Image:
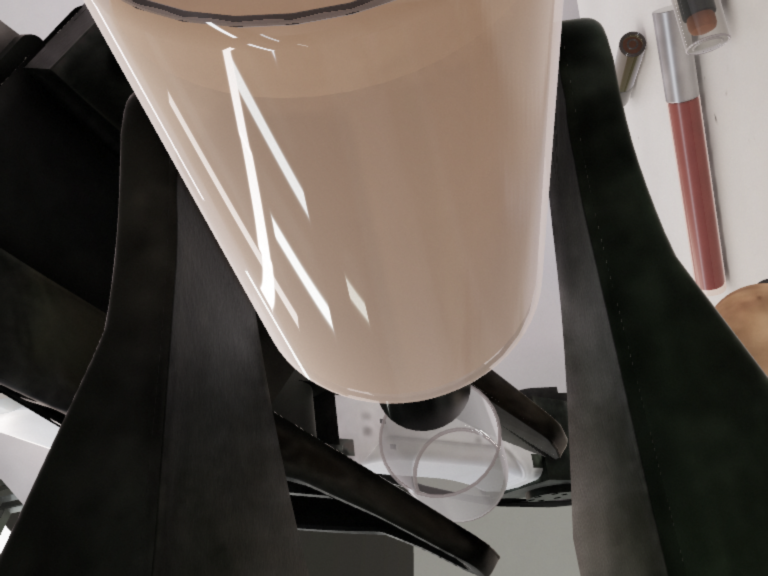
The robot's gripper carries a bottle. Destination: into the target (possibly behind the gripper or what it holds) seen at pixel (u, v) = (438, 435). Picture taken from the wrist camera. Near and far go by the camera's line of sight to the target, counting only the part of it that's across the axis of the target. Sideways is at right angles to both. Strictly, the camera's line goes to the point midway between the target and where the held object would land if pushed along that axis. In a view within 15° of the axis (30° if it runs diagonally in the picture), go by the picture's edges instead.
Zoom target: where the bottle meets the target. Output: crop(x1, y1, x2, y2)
crop(130, 126, 580, 576)
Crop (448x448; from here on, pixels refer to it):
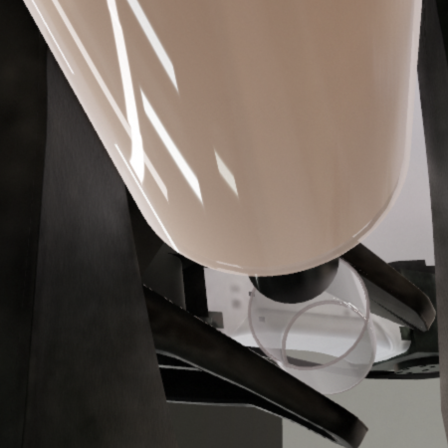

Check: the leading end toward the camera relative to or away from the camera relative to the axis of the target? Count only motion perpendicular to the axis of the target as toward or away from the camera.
away

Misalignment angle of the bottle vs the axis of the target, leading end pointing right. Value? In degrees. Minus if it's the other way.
-6
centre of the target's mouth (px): x=307, y=307
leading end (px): x=292, y=262
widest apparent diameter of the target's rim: 118 px
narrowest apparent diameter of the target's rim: 110 px
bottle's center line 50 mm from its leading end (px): x=257, y=99
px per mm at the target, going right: 5.5
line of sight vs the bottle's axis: 24 degrees
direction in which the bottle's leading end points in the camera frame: [0.13, 0.50, 0.86]
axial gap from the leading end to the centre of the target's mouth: 11.2 mm
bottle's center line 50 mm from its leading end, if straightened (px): x=216, y=113
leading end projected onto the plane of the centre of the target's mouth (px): x=304, y=284
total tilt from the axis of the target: 6 degrees
